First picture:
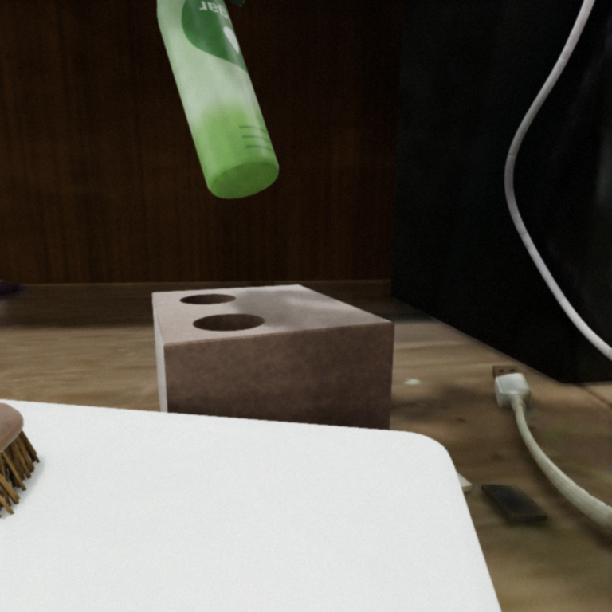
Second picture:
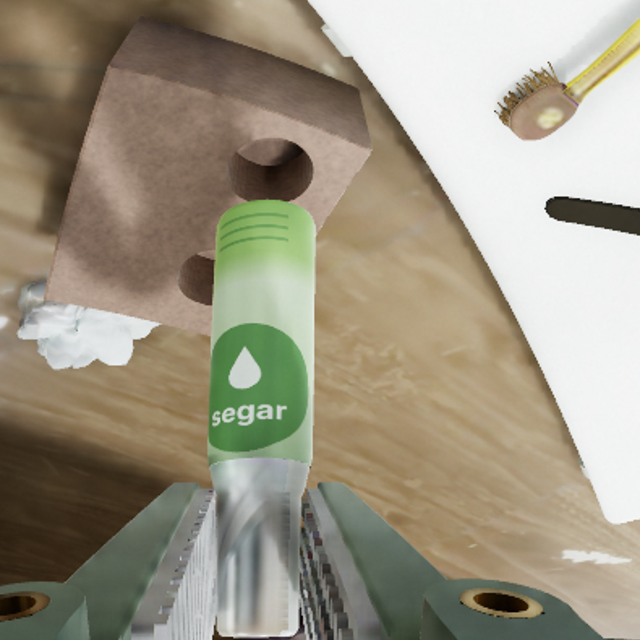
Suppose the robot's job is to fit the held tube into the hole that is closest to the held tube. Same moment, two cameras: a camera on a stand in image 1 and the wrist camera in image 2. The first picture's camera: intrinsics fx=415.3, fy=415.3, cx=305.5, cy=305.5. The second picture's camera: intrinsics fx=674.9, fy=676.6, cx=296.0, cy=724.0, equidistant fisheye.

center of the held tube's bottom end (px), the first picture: (245, 183)
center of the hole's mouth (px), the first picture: (229, 321)
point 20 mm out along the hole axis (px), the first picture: (227, 252)
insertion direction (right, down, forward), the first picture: [-0.01, 0.98, 0.20]
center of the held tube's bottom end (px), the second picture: (265, 220)
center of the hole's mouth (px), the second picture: (269, 172)
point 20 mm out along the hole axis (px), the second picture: (268, 211)
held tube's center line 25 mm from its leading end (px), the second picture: (264, 328)
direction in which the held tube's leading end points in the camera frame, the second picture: [0.00, -0.98, -0.19]
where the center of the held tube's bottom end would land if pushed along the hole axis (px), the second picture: (268, 143)
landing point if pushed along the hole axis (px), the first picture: (248, 326)
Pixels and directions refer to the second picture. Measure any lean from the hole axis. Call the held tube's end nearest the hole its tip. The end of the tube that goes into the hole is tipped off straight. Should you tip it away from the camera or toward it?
away
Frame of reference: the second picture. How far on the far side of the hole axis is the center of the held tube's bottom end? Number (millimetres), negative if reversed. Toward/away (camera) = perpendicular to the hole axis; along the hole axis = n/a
-8.8
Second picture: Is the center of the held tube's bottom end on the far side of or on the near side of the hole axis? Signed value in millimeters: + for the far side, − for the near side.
-8.8
